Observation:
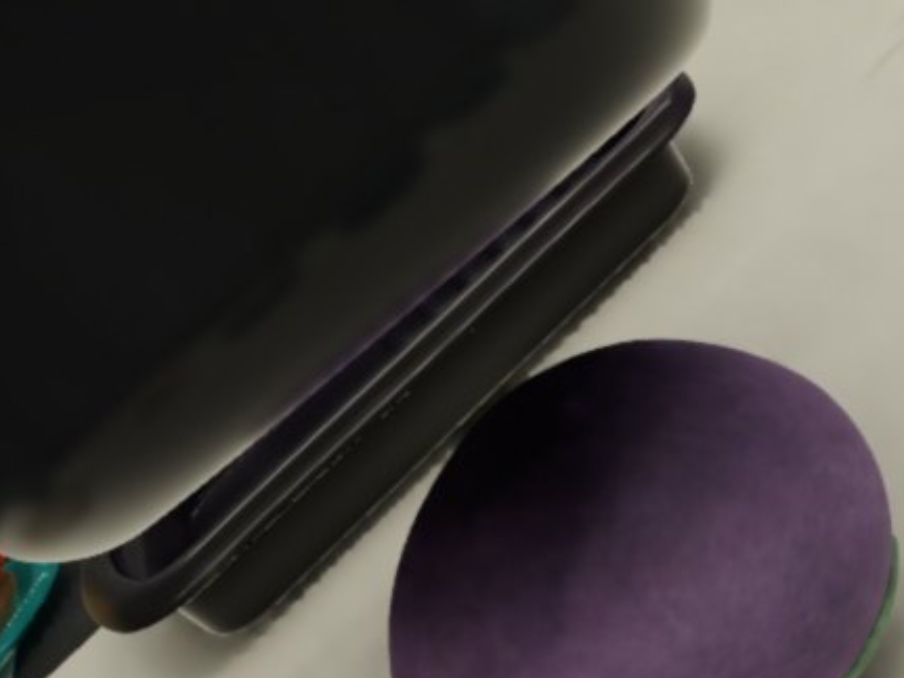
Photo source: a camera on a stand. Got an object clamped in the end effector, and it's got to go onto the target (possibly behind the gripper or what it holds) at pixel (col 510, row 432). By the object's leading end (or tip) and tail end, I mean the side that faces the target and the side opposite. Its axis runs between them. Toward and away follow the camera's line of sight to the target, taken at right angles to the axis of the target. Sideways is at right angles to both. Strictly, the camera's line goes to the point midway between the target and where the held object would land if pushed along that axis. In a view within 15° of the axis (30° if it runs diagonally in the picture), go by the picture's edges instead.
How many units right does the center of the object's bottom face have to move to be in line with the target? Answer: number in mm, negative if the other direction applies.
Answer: -2.7
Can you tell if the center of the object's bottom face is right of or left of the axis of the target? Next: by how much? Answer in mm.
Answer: 2.7 mm right
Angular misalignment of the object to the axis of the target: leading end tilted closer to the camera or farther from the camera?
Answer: closer
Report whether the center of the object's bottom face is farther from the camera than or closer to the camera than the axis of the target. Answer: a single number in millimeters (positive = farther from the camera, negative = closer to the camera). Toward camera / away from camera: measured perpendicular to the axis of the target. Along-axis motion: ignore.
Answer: 3.4
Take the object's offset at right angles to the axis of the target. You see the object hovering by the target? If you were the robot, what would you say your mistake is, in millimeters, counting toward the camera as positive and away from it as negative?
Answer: -3.4 mm
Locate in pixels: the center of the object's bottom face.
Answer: (413, 296)
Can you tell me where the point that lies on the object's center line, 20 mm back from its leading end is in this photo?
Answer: (298, 164)
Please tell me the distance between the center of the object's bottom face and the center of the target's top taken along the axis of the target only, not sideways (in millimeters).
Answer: 21.1
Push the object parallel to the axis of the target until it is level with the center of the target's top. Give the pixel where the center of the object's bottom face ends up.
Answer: (517, 410)
